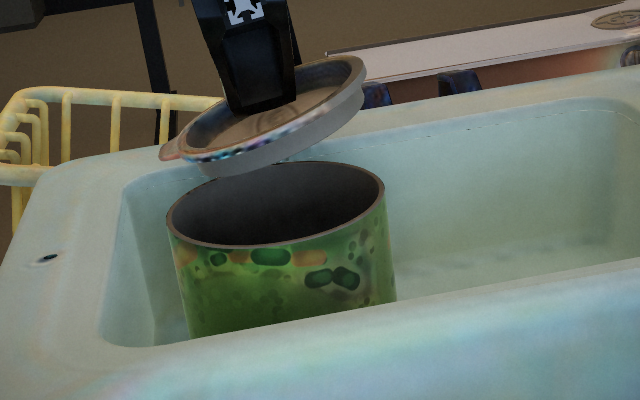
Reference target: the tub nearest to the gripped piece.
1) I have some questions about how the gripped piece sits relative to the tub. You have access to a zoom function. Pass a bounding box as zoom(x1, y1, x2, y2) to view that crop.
zoom(80, 0, 470, 390)
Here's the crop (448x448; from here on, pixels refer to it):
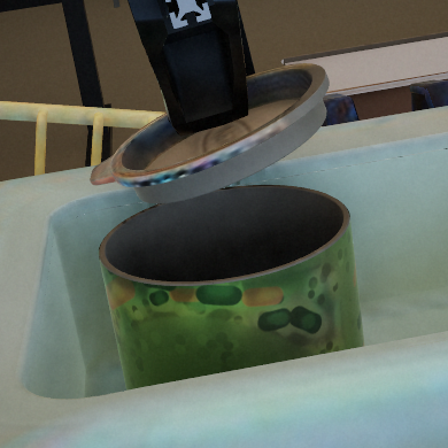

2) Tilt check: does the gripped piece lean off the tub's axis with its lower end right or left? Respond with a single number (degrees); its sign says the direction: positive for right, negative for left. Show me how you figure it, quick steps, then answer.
Lower end at (228, 151)
10 mm back along its center line: (213, 117)
If it were straight, that would be at (223, 115)
The difference has a component of 10.2 px left
At about 3.83 px/mm, that's 10.2 / 3.83 = 2.7 mm
Its rear end leans asin(2.7 / 10) = 16° that way, so its lower end points right
Answer: +16

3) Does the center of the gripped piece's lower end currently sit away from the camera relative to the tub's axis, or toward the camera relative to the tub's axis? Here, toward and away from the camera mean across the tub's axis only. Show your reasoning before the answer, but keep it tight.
Lower end at (228, 151), tub at (224, 229)
Gap along the axis ≈ 11.4 mm
Pushed straight in, it lands at (235, 191)
Its miss has a component of 35.9 px away from the camera
Scale that way ≈ 1.35 px/mm
Offset = 35.9 / 1.35 = 26.6 mm
Answer: away
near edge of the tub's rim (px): (230, 278)
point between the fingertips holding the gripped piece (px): (217, 117)
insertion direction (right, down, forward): [0.13, 0.92, 0.37]
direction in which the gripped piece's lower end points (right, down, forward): [0.39, 0.85, 0.35]
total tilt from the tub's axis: 15°
